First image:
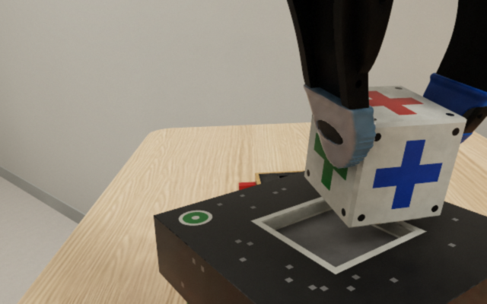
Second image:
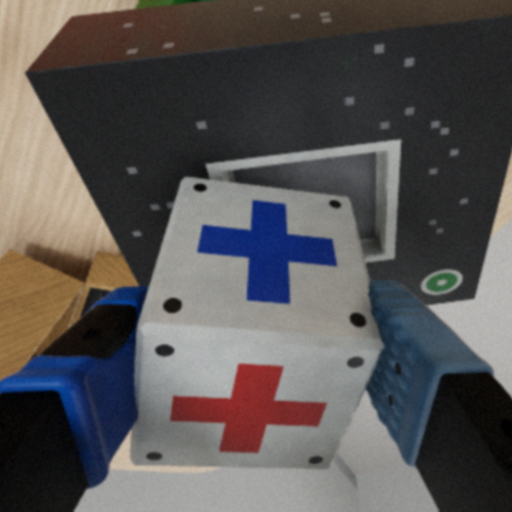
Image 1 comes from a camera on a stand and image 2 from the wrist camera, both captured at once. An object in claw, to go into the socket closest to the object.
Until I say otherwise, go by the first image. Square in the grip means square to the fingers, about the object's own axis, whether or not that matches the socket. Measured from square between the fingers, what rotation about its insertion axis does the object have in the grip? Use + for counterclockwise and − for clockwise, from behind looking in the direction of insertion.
-9°

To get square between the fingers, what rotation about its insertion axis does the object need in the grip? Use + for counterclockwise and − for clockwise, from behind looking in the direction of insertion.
9°

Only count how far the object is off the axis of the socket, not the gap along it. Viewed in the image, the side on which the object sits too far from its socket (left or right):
Right

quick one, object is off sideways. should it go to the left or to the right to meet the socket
to the left

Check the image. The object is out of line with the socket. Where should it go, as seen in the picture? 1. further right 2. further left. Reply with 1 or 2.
2

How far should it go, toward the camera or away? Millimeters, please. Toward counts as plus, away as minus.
+11.3 mm

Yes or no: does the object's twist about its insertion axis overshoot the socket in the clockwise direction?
Yes

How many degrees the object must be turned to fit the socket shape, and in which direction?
17° counterclockwise

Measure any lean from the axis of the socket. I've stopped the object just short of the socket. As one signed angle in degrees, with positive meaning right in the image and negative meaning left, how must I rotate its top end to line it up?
-6°

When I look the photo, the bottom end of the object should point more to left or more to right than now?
right

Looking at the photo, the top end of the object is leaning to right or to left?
right

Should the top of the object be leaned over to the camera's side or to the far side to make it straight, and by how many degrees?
To the far side, 5 degrees.

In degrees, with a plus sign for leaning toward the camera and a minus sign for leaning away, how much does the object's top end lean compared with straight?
+5°
